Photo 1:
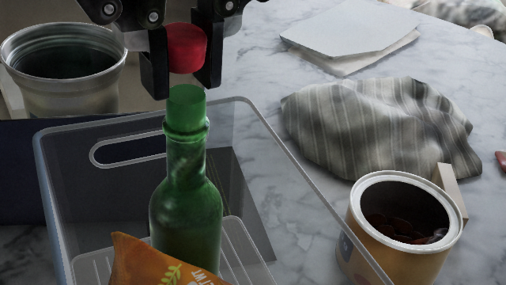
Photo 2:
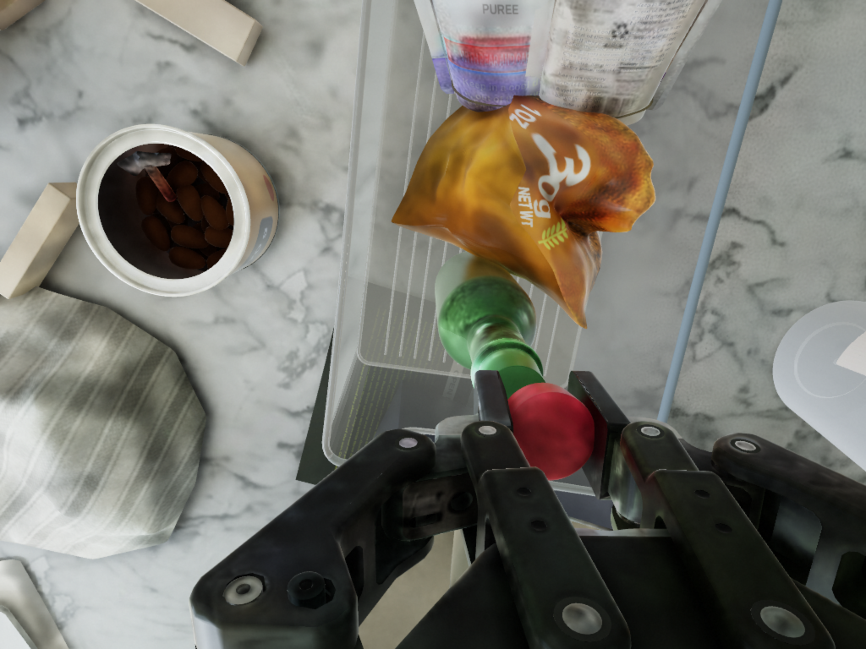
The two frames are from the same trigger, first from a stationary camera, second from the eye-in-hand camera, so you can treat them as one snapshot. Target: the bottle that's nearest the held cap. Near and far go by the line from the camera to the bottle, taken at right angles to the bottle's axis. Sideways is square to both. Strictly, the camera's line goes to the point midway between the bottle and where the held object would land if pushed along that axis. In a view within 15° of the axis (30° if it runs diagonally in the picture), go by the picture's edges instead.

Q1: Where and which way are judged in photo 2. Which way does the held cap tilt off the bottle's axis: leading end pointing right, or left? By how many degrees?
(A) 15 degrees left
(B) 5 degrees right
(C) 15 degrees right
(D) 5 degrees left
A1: D
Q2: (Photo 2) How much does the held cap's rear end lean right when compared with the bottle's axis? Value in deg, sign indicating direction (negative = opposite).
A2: 5
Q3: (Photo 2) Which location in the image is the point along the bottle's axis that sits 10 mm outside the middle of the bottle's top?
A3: [521, 408]
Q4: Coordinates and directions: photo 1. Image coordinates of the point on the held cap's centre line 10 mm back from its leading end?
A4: [181, 42]
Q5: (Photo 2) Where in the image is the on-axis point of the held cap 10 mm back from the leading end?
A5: [548, 433]
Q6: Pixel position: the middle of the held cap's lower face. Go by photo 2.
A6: [540, 423]
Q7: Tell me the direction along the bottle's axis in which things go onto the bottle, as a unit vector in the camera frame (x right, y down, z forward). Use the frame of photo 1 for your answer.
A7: [-0.09, 0.79, 0.61]
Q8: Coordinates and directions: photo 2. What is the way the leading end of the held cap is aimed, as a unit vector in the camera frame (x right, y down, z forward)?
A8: [-0.03, -0.10, 0.99]
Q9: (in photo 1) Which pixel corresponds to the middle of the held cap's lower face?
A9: [180, 58]
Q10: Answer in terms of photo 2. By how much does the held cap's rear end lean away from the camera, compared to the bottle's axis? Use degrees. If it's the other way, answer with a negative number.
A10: -9
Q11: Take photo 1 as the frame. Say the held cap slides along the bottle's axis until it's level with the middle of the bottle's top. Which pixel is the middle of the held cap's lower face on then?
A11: [180, 96]
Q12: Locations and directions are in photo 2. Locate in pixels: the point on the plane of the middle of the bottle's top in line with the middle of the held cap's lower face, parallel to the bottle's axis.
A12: [526, 393]
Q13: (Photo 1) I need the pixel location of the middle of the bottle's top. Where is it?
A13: [185, 94]
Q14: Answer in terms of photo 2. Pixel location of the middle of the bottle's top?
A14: [515, 396]
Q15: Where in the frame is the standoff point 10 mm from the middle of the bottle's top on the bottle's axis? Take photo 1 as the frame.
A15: [185, 77]
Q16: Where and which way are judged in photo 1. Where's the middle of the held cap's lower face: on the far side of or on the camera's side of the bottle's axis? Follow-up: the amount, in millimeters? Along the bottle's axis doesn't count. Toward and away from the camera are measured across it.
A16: camera's side, 2 mm
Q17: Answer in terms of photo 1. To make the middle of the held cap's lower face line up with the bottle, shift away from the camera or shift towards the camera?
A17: away
